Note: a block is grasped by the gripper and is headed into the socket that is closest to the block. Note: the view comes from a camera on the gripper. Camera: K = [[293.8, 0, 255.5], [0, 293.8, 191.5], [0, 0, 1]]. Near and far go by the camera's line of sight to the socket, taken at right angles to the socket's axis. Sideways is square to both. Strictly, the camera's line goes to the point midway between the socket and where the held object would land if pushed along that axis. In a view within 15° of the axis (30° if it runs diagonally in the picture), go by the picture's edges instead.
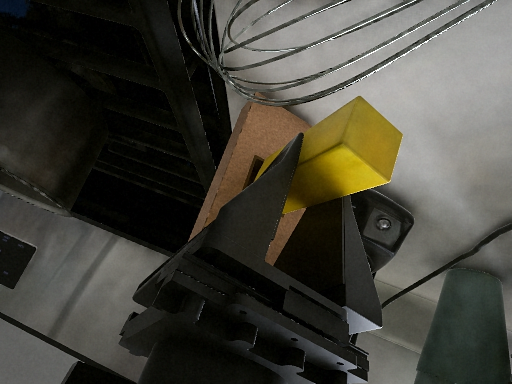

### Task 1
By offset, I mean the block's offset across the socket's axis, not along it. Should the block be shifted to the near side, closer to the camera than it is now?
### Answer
No
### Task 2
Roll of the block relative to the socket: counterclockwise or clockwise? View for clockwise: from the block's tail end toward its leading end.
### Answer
clockwise
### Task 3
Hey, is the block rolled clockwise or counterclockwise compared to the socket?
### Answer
clockwise
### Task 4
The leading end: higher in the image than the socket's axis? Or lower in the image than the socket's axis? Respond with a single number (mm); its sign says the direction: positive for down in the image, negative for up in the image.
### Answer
1.6
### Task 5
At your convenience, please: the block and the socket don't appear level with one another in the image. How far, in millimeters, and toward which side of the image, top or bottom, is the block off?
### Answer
Toward the bottom, 1.6 mm
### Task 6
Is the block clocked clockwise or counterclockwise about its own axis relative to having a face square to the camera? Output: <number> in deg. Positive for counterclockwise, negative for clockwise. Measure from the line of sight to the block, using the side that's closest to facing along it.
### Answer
34
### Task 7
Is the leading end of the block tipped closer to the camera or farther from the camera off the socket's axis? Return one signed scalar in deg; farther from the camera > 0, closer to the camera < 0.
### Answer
0
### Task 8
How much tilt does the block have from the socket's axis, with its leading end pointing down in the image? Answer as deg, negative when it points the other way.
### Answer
-1
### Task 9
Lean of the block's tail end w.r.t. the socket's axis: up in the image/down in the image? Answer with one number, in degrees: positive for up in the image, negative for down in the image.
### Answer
-1
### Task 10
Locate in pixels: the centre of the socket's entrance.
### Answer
(269, 186)
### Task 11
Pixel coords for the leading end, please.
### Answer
(274, 186)
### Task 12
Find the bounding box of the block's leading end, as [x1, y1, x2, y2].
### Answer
[248, 157, 297, 214]
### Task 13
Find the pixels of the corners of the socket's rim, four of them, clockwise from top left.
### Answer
(256, 158), (292, 177), (281, 214), (243, 195)
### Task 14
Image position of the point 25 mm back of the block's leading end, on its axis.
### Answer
(296, 175)
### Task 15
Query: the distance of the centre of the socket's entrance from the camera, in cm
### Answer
21.2 cm
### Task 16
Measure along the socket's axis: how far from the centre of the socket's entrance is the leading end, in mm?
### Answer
20.3 mm
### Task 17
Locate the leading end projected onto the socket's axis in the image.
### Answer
(283, 178)
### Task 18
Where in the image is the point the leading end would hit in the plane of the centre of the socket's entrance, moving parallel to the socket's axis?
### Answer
(260, 193)
